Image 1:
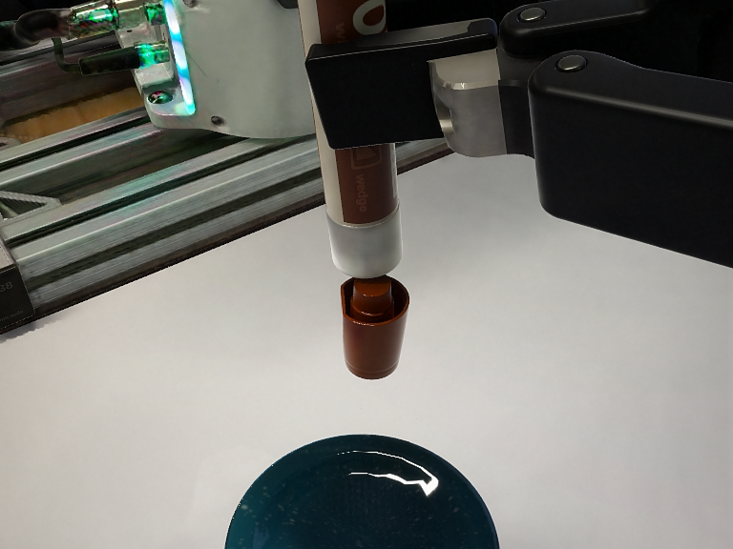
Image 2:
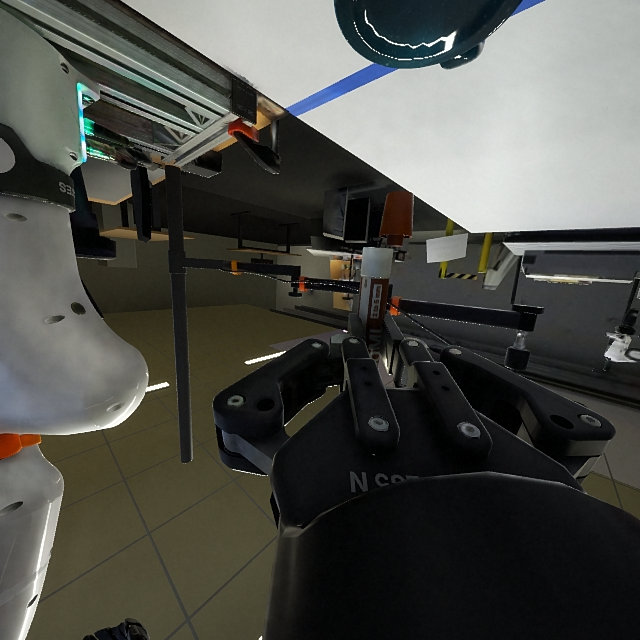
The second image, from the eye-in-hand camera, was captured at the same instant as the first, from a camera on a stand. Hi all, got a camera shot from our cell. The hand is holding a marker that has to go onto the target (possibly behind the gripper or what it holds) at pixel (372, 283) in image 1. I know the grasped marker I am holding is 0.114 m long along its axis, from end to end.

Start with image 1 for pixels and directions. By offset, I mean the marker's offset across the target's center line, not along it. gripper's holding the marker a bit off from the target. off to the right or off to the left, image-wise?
to the left

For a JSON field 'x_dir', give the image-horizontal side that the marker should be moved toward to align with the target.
right

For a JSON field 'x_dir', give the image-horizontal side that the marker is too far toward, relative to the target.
left

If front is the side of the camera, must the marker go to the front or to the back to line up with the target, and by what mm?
To the front, 9.0 mm.

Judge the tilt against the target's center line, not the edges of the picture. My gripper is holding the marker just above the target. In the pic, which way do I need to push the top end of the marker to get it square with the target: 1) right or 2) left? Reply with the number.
1

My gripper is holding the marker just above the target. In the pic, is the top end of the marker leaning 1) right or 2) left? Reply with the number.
2
